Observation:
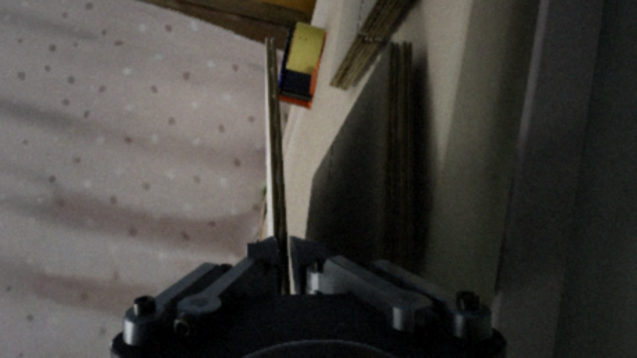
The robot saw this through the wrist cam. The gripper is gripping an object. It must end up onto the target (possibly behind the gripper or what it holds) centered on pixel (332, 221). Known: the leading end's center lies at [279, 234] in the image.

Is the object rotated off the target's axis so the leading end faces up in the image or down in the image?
up
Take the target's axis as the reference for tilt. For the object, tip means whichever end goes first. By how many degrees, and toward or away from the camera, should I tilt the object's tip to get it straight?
4 degrees, away from the camera.
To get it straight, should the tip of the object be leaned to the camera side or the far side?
Lean it 4° to the far side.
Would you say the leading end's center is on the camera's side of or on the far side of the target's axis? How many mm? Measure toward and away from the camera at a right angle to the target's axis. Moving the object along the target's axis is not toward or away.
Unclear from this view: somewhere between 16 mm to the camera's side and 4 mm to the far side. A closer look or another angle would help.
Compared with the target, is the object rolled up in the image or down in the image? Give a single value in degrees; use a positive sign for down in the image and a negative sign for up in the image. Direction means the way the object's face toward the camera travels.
-3
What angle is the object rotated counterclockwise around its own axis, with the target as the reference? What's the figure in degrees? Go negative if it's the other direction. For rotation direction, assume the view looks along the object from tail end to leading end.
3
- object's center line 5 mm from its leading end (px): [272, 234]
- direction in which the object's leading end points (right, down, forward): [1.00, -0.02, -0.01]
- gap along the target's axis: 37 mm
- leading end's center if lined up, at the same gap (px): [283, 209]
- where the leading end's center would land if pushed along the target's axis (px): [330, 246]
